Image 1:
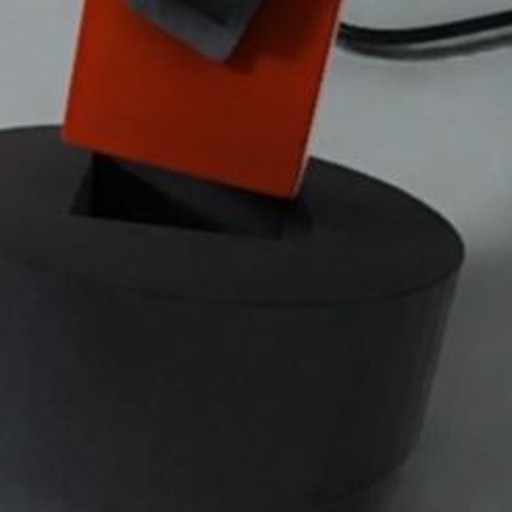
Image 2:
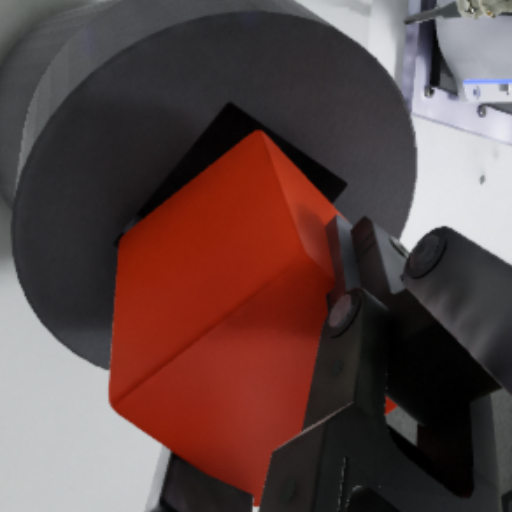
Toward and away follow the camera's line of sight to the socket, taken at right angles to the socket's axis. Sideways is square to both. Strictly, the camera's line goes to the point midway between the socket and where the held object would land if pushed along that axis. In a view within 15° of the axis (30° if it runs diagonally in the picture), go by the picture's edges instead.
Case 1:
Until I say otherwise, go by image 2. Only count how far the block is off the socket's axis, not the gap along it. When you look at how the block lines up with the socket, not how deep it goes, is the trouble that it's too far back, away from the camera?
Yes

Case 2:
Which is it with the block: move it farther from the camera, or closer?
Move it closer to the camera, 2 mm.

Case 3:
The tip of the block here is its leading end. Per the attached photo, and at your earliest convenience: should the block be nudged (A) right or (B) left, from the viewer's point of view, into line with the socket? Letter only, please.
A

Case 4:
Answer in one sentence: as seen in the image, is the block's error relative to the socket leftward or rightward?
Its error is leftward.

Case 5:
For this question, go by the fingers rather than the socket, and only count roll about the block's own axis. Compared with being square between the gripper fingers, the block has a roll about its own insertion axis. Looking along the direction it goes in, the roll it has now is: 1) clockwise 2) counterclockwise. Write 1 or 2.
1

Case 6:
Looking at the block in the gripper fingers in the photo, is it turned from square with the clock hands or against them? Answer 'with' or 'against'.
with

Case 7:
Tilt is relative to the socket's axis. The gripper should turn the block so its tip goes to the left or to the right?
So the tip goes to the left.

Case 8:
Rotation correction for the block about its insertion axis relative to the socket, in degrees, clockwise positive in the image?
-10

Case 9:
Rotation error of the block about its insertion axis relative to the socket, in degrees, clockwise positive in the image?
+10
